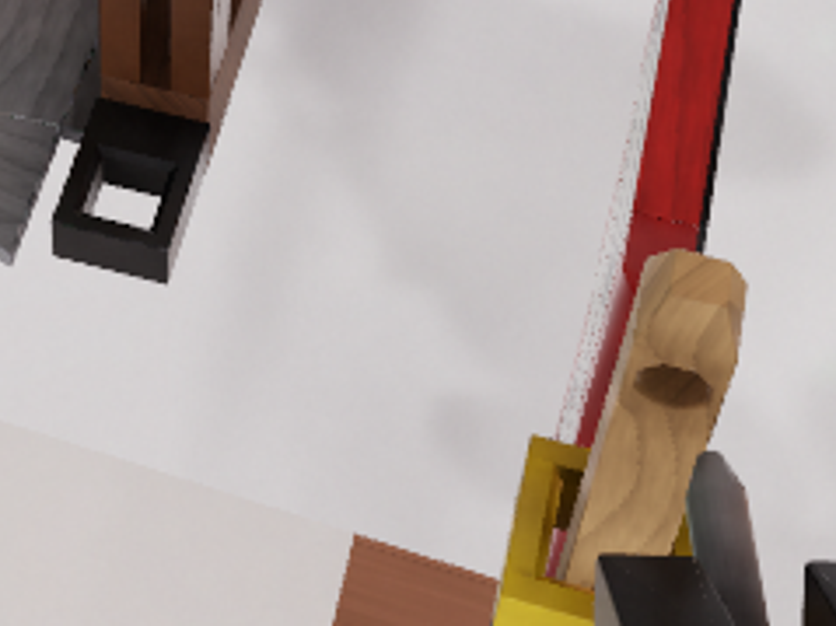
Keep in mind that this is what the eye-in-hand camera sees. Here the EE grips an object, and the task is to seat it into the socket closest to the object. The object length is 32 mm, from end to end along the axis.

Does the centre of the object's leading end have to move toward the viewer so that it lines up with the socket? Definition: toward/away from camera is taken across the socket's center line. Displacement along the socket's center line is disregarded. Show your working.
Leading end at (708, 454), socket at (673, 387)
Gap along the axis ≈ 3.3 mm
Pushed straight in, it lands at (712, 421)
Its miss has a component of 25.4 px away from the viewer
Scale that way ≈ 6.02 px/mm
Offset = 25.4 / 6.02 = 4.2 mm
=> yes
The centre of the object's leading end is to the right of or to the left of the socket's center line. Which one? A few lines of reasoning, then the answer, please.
Leading end at (708, 454), socket at (673, 387)
Gap along the axis ≈ 3.3 mm
Pushed straight in, it lands at (712, 421)
Its miss has a component of 43.5 px to the right
Scale that way ≈ 11.7 px/mm
Offset = 43.5 / 11.7 = 3.7 mm
=> right
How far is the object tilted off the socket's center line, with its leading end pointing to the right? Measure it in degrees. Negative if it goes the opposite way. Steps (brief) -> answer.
Leading end at (708, 454)
10 mm back along its center line: (725, 560)
If it were straight, that would be at (695, 556)
The difference has a component of 30.8 px to the right
At about 12.25 px/mm, that's 30.8 / 12.25 = 2.5 mm
Its tail end leans asin(2.5 / 10) = 14° that way, so its leading end points to the left
=> -14
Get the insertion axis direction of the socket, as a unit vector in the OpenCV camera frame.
[0.29, -0.69, 0.67]
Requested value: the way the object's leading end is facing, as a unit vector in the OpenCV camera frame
[0.04, -0.70, 0.71]
